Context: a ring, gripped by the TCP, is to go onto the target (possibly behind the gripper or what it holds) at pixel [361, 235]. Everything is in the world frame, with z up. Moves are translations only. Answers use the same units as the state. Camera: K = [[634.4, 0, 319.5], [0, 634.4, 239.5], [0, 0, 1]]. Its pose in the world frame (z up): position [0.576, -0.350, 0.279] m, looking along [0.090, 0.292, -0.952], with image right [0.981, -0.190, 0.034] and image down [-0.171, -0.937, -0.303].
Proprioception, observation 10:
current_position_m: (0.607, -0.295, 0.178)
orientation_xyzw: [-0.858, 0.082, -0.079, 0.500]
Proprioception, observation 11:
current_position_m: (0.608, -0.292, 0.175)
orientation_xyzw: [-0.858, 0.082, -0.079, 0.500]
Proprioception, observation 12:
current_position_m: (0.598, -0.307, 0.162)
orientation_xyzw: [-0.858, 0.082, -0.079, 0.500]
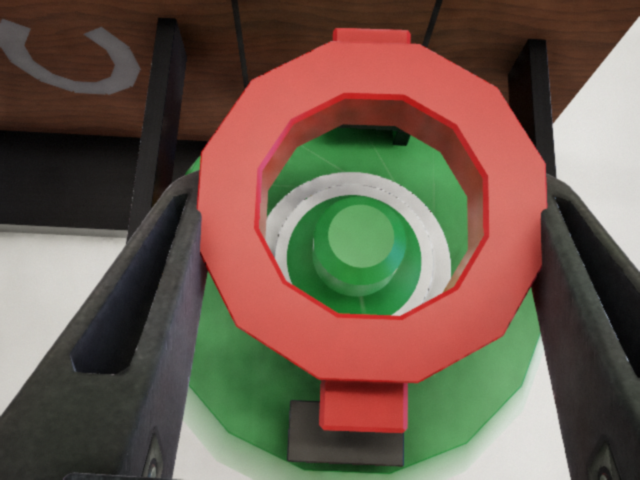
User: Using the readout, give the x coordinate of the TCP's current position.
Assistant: 0.598 m

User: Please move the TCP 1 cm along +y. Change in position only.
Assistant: (0.000, 0.010, 0.000)

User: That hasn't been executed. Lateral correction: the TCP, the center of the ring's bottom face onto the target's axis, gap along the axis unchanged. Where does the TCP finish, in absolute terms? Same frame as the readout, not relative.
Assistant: (0.598, -0.307, 0.162)
